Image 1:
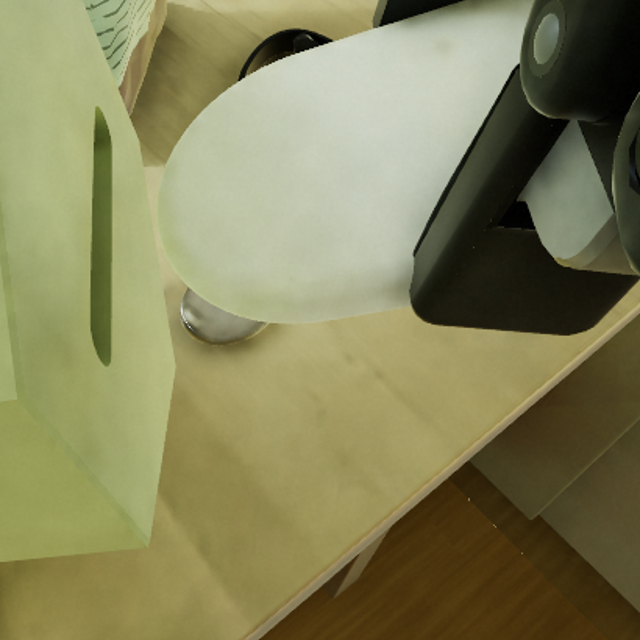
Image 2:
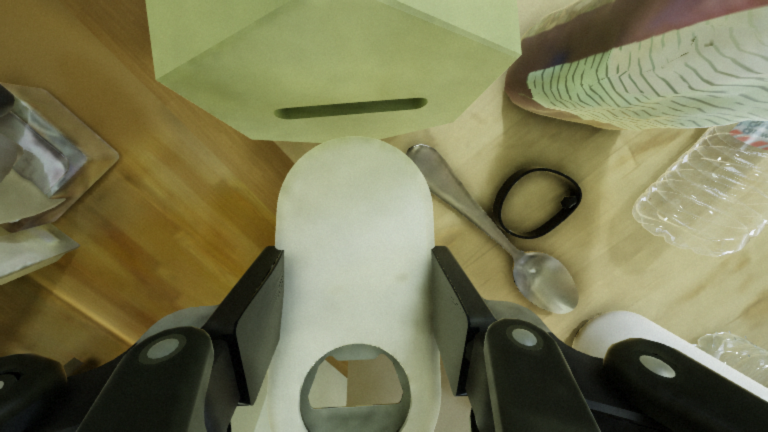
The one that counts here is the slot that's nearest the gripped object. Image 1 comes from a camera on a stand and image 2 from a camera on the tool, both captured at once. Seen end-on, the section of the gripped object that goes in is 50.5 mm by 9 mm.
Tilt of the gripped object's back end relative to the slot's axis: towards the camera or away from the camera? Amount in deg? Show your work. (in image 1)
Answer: If it were straight, the gripped object would be seen about 80° from end-on
It's seen about 68° from end-on
Its back end leans 80 - 68 = 12° towards the camera, so its leading end points away from the camera
So: 12 degrees towards
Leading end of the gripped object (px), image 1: [159, 210]
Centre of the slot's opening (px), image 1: [102, 222]
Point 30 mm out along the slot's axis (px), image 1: [284, 186]
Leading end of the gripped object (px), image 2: [357, 137]
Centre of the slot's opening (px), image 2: [352, 108]
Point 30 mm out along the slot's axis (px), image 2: [361, 196]
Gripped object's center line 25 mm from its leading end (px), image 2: [356, 209]
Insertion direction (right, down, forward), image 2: [-0.10, -0.99, -0.03]
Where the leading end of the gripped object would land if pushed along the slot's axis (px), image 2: [353, 109]
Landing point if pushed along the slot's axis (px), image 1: [103, 222]
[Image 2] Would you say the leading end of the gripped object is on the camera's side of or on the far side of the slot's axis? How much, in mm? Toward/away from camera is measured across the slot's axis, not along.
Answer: 0.6 mm to the far side
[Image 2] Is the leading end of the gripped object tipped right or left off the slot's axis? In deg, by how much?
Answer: 6 degrees right
